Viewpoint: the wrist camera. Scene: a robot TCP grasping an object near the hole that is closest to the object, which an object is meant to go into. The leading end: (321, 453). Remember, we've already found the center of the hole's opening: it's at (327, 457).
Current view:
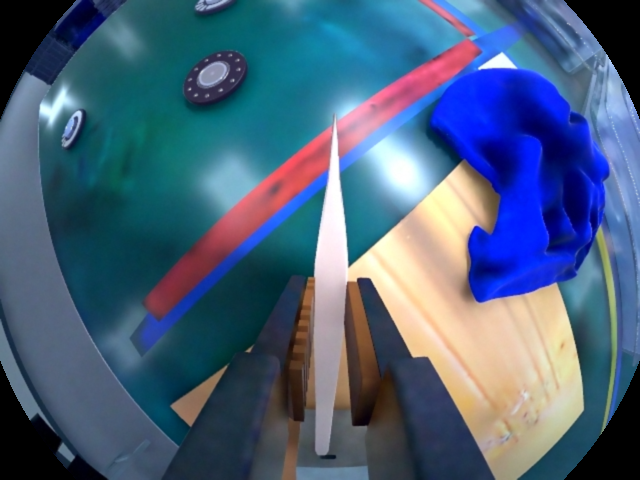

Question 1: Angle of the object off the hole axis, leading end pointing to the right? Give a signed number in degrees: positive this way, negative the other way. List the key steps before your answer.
Leading end at (321, 453)
50 mm back along its center line: (327, 358)
If it were straight, that would be at (327, 359)
The difference has a component of 0.1 px to the right
At about 3.06 px/mm, that's 0.1 / 3.06 = 0.0 mm
Its rear end leans asin(0.0 / 50) = 0° that way
Answer: 0
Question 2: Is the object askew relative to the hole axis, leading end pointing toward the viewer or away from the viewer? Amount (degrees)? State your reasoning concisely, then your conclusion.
Leading end at (321, 453)
50 mm back along its center line: (327, 358)
If it were straight, that would be at (327, 359)
The difference has a component of 1.2 px away from the viewer
At about 1.4 px/mm, that's 1.2 / 1.4 = 0.9 mm
Its rear end leans asin(0.9 / 50) = 1° that way, so its leading end points toward the viewer
Answer: 1° toward
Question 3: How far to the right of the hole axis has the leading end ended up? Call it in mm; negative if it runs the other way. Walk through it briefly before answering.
Leading end at (321, 453), hole at (327, 457)
Gap along the axis ≈ 1.8 mm
Pushed straight in, it lands at (321, 456)
Its miss has a component of 6.6 px to the left
Scale that way ≈ 2.38 px/mm
Offset = 6.6 / 2.38 = 2.8 mm
Answer: -2.8
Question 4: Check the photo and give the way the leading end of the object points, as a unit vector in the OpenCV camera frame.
[-0.04, 1.00, -0.02]
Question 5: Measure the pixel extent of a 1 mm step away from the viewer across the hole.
1.6
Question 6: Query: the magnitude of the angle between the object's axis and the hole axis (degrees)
1
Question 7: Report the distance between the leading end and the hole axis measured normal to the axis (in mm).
2.8
